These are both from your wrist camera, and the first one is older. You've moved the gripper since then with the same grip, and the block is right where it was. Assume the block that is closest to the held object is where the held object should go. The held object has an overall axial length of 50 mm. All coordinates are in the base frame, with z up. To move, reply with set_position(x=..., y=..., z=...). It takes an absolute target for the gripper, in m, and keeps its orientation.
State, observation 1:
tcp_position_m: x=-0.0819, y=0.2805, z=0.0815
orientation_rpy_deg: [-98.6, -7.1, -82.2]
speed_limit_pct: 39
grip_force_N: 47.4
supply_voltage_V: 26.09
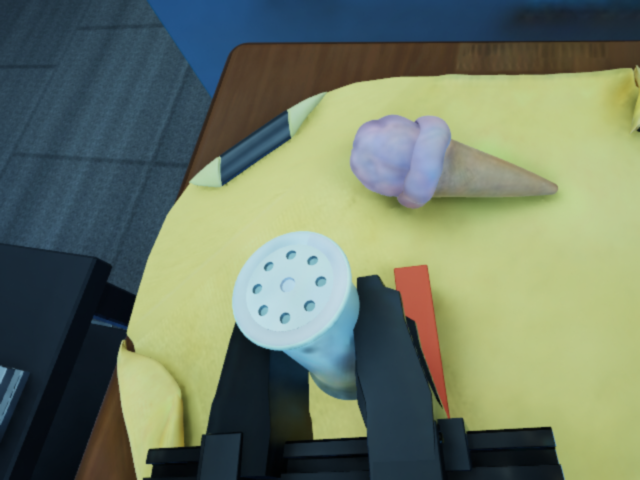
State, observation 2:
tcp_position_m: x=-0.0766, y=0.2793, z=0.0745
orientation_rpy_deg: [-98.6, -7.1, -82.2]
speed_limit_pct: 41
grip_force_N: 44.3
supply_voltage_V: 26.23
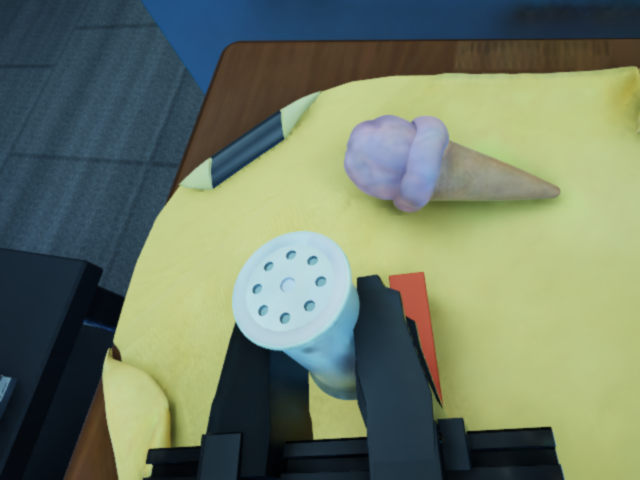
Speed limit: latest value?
41%
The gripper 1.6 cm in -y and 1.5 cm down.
set_position(x=-0.0766, y=0.2633, z=0.0595)
